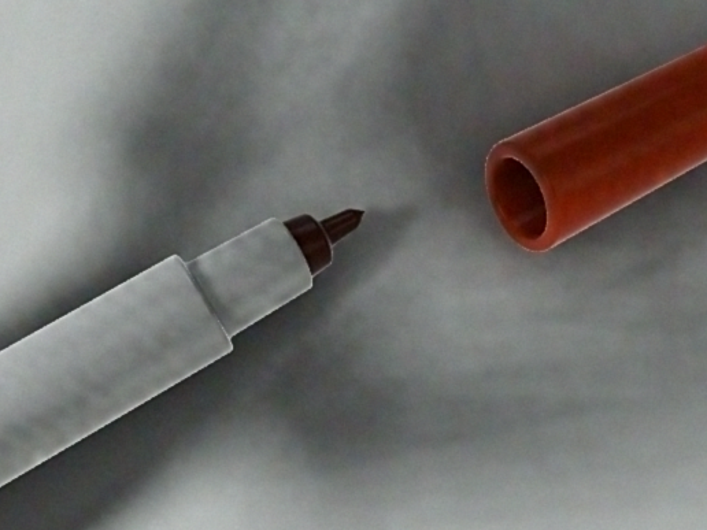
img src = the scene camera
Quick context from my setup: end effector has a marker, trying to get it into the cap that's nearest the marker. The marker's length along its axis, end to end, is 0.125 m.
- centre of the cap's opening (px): (516, 200)
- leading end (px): (365, 211)
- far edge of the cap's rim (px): (497, 207)
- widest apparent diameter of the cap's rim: 86 px
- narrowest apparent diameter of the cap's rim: 44 px
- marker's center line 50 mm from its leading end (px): (48, 392)
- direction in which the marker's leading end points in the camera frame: [0.85, -0.51, 0.11]
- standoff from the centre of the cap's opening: 19.4 mm
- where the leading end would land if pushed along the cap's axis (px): (485, 149)
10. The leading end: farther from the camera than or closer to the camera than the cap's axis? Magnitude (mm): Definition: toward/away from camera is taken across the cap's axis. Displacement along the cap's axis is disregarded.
farther, 2.5 mm
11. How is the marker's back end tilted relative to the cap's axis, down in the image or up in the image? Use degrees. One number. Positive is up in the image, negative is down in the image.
-3
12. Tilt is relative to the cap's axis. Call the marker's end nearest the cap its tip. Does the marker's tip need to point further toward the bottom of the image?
Yes
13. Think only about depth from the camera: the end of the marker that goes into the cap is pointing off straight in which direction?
Away from the camera
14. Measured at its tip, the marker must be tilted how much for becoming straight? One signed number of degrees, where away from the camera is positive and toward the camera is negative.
-6°
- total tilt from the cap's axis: 7°
